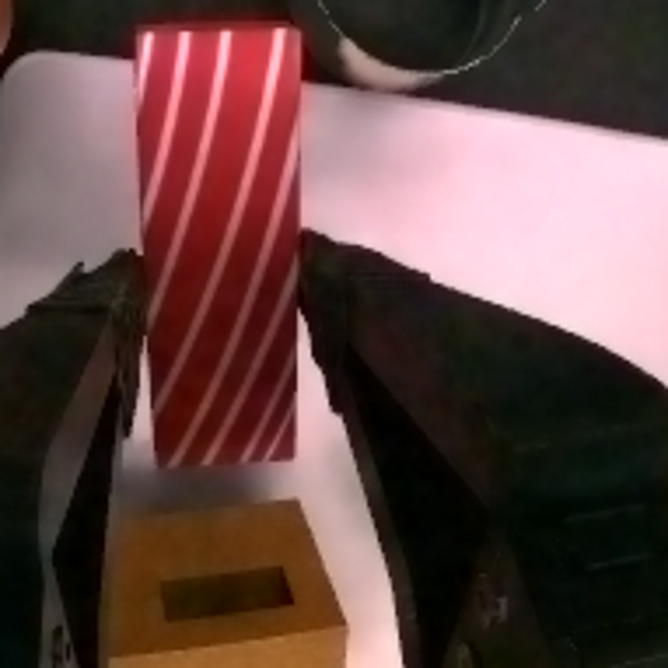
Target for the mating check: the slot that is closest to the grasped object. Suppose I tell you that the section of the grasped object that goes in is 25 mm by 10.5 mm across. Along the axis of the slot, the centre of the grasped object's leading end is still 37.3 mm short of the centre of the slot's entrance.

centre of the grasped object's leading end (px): [223, 450]
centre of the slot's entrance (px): [225, 593]
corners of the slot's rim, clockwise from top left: [158, 581], [282, 565], [295, 604], [165, 622]
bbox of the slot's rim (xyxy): [158, 565, 295, 622]
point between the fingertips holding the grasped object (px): [217, 250]
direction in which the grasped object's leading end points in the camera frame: [0.00, 0.94, 0.35]
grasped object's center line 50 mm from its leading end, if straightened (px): [218, 192]
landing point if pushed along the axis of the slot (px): [226, 592]

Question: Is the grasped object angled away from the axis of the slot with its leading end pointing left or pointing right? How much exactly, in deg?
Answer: 0 degrees

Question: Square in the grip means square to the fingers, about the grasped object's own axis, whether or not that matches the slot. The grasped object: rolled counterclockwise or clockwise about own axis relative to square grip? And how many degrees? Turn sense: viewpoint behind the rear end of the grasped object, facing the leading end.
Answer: counterclockwise, 3 degrees

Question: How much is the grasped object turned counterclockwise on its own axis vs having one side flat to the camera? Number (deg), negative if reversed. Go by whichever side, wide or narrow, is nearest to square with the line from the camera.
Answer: 6

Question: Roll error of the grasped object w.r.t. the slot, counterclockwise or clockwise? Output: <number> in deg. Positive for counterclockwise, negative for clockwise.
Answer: -3

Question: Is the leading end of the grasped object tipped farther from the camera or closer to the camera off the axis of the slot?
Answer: closer

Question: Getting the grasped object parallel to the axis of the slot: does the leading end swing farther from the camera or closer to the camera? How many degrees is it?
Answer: farther, 2 degrees
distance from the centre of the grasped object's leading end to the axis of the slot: 0.000 m
